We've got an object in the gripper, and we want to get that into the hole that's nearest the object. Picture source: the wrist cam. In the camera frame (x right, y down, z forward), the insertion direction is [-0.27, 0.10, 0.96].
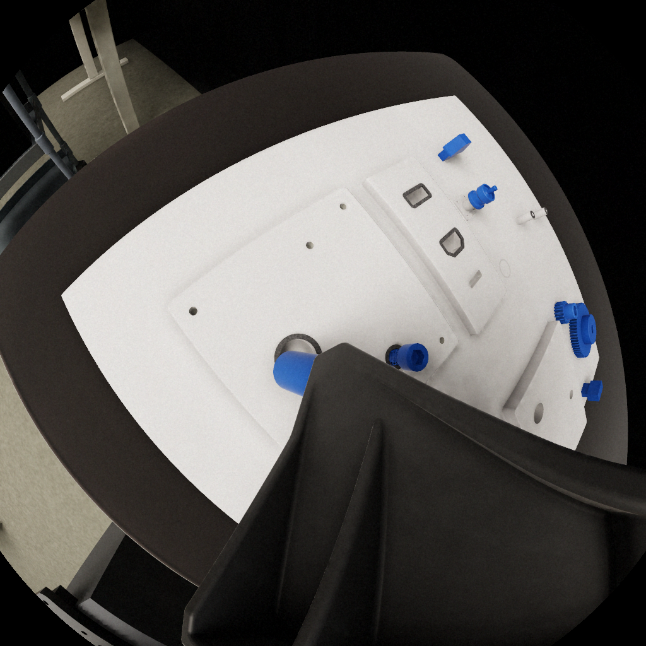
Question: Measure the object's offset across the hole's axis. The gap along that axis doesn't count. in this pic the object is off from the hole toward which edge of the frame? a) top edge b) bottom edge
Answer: b
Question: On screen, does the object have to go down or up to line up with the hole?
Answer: Up
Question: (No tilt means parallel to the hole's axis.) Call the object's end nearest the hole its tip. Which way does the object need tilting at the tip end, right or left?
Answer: Right
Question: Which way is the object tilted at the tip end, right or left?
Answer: Left
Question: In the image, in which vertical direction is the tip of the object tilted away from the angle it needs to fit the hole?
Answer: Up
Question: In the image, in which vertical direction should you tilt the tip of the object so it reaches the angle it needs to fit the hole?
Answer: Down
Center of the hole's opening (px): (298,358)
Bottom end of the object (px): (290,370)
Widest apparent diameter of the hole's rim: 39 px
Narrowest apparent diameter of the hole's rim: 38 px
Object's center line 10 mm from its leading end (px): (303,373)
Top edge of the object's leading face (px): (291,350)
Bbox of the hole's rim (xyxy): [279, 338, 317, 377]
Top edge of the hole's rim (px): (299,338)
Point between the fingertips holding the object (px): (350,363)
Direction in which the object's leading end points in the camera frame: [-0.58, 0.01, 0.81]
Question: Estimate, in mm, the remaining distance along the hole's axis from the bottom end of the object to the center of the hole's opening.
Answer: Can't tell exactly when looking along the axis: probably 0 to 12 mm. A side view would settle it.
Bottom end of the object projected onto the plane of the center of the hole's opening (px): (287,368)
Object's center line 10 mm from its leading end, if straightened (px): (294,372)
